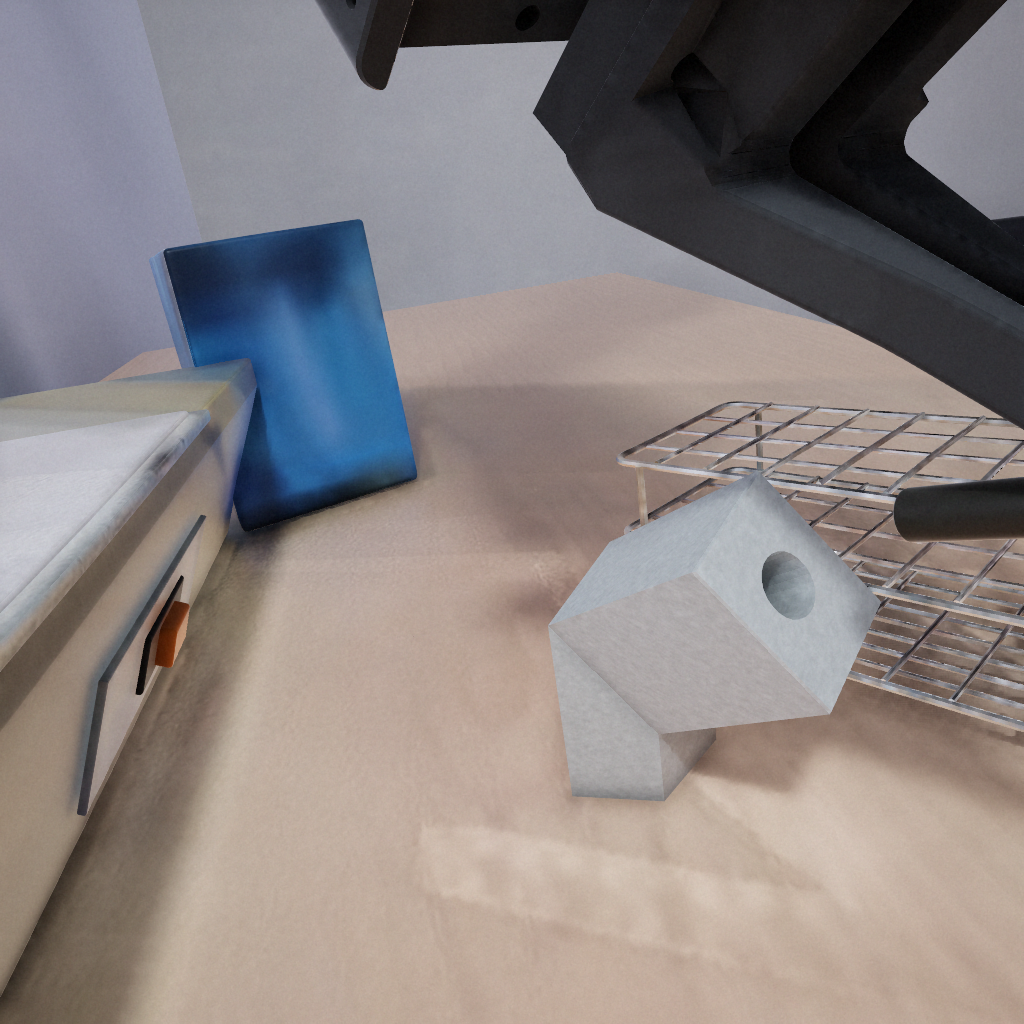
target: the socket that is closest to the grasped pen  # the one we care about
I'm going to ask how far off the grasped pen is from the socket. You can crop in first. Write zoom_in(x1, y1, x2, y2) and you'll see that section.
zoom_in(544, 290, 1024, 770)
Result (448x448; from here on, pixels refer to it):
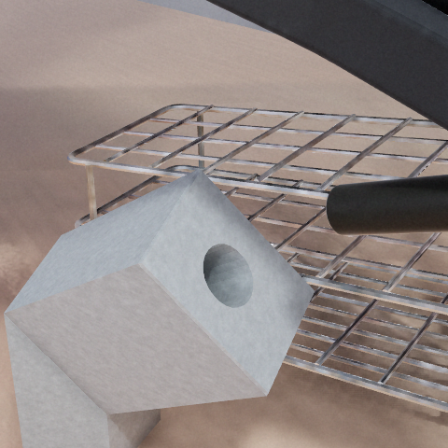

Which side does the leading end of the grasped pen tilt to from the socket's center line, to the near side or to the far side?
Near side

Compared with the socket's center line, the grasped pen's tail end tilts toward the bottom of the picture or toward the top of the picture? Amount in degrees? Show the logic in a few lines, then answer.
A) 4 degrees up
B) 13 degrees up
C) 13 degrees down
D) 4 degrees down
Leading end at (338, 210)
10 mm back along its center line: (406, 205)
If it were straight, that would be at (399, 189)
The difference has a component of 17.1 px toward the bottom of the picture
At about 7.3 px/mm, that's 17.1 / 7.3 = 2.3 mm
Its tail end leans asin(2.3 / 10) = 13° that way, so its leading end points toward the top of the picture
So: C

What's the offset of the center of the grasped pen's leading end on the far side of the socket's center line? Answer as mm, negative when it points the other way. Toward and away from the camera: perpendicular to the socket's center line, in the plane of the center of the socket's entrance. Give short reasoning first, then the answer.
Leading end at (338, 210), socket at (228, 275)
Gap along the axis ≈ 27.1 mm
Pushed straight in, it lands at (210, 254)
Its miss has a component of 9.9 px to the near side
Scale that way ≈ 3.94 px/mm
Offset = 9.9 / 3.94 = 2.5 mm
So: -2.5
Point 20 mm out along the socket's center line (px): (320, 247)
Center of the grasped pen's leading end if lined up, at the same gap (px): (360, 235)
